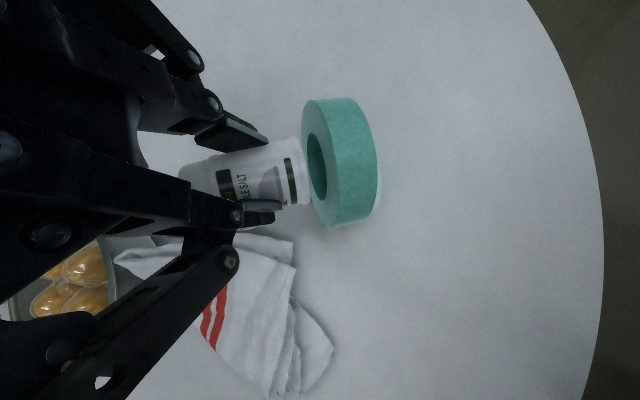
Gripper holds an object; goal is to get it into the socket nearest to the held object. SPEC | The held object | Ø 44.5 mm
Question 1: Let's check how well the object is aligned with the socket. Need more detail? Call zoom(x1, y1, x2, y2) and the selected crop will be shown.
zoom(130, 60, 370, 300)
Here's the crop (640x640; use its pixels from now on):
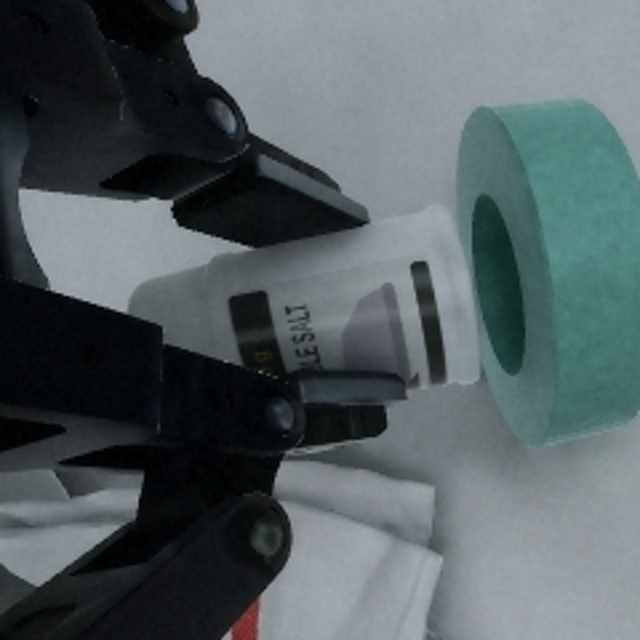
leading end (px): (461, 295)
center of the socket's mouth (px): (495, 287)
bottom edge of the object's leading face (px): (477, 381)
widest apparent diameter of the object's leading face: 181 px
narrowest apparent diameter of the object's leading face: 24 px
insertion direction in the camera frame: [0.95, -0.20, 0.23]
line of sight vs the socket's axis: 76°
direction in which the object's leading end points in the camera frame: [0.96, -0.20, 0.18]
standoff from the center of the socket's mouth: 8.3 mm
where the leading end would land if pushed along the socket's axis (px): (493, 289)

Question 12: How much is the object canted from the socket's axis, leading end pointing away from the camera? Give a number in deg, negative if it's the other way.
-2

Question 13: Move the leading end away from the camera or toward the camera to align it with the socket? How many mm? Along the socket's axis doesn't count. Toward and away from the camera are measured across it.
Can't tell exactly from this view: probably between 9.0 mm toward and 3.0 mm away. I'd look again from closer, or from another side.

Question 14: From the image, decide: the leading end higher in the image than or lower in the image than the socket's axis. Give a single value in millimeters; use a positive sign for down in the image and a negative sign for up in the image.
0.4
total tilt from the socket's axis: 3°
